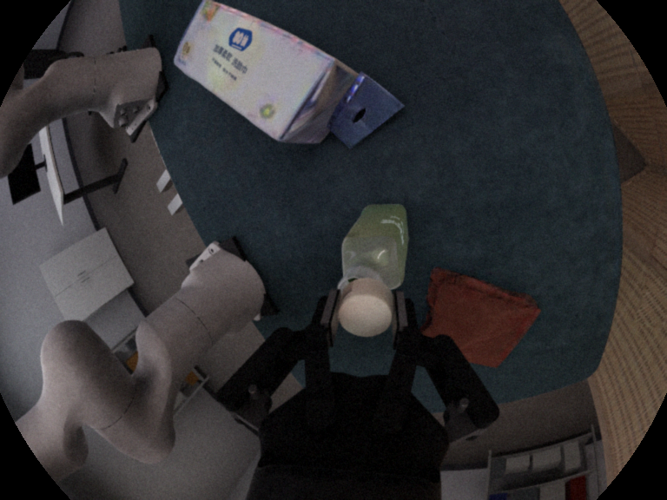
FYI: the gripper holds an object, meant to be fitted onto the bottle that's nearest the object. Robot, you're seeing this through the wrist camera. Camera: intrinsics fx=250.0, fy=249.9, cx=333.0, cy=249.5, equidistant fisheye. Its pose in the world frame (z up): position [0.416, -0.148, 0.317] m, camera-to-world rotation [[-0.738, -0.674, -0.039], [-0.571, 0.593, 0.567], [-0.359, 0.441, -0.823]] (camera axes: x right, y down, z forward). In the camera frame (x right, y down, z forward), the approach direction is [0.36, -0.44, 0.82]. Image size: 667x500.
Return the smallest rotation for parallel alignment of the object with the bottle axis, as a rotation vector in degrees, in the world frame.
[-9, 6, 0]
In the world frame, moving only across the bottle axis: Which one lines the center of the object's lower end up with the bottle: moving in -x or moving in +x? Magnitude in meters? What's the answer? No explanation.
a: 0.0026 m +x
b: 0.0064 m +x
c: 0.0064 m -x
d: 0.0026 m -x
b
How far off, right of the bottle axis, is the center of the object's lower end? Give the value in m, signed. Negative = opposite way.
0.0078
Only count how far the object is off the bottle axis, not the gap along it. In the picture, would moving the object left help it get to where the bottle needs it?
Yes
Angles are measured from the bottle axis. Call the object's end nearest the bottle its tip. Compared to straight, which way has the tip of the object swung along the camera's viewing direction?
Away from the camera
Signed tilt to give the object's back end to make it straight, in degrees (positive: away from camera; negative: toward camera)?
+6°
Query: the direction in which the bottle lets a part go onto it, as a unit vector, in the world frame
[0.00, 0.00, -1.00]
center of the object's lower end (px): (366, 300)
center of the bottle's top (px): (357, 294)
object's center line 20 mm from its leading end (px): (364, 317)
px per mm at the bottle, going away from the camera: 1.0
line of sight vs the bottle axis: 40°
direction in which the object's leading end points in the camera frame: [0.18, -0.41, 0.89]
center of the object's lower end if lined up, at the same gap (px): (356, 298)
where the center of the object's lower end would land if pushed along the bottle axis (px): (368, 297)
